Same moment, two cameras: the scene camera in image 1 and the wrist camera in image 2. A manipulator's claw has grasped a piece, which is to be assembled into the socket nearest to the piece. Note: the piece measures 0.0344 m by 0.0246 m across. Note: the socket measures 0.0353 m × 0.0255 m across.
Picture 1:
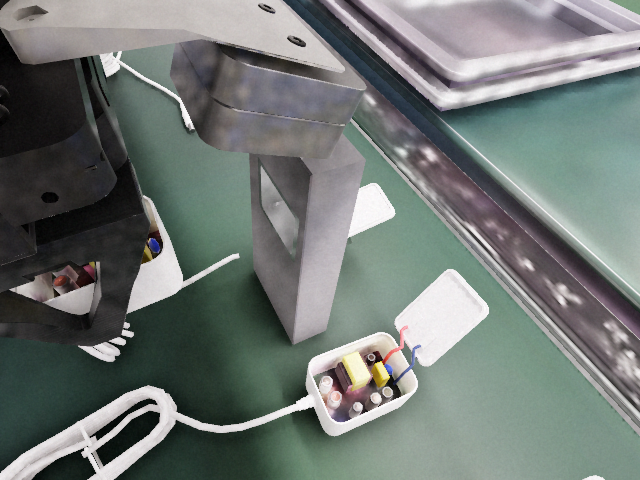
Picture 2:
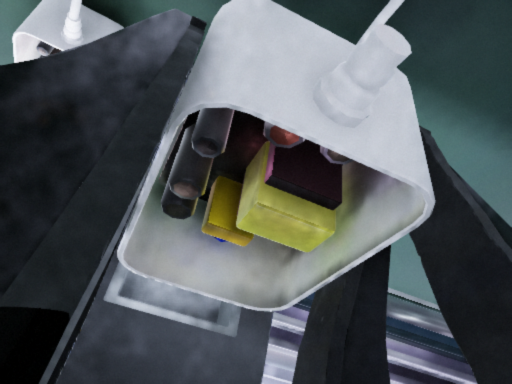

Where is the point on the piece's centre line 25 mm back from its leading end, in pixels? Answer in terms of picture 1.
(102, 265)
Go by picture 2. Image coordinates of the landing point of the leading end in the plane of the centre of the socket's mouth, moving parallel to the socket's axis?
(167, 288)
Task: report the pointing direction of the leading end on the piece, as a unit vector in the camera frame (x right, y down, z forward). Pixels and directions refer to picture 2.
[-0.42, 0.51, 0.75]
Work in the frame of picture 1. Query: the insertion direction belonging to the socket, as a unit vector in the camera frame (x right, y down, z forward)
[0.88, -0.30, 0.37]
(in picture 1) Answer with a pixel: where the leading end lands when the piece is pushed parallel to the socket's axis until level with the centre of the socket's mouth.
(280, 207)
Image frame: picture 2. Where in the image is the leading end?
(209, 241)
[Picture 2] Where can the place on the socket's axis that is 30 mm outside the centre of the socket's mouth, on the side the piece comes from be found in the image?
(212, 243)
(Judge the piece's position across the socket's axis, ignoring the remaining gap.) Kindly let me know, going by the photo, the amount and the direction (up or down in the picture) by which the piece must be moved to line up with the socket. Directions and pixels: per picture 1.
Down, 1.1 mm
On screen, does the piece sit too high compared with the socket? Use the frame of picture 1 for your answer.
Yes
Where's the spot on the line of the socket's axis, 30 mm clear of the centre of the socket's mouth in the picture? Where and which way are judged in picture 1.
(210, 231)
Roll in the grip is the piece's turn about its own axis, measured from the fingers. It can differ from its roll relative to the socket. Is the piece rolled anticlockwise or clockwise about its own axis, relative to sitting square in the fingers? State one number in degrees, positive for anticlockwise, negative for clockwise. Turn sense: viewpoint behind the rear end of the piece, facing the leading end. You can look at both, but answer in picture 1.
0
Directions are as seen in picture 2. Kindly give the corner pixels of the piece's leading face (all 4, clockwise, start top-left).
(160, 174), (274, 217), (263, 313), (126, 272)
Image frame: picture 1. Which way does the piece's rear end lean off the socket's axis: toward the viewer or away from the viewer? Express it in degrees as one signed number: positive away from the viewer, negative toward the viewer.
7
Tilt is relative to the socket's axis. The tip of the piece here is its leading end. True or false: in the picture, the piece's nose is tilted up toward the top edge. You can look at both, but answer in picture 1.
True
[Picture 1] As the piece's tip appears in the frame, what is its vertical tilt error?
Tip tilted up
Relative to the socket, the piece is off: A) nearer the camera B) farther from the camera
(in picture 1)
A
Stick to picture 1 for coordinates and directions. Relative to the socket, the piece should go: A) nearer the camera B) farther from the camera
B
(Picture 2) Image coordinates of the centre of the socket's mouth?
(185, 272)
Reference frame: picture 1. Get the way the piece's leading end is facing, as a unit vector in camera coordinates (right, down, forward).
[0.90, -0.37, 0.25]
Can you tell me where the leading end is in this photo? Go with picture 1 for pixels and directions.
(169, 240)
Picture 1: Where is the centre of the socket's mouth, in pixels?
(276, 211)
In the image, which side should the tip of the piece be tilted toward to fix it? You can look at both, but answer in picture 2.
Right
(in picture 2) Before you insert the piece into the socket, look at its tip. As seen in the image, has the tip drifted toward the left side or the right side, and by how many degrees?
The left side, 3 degrees
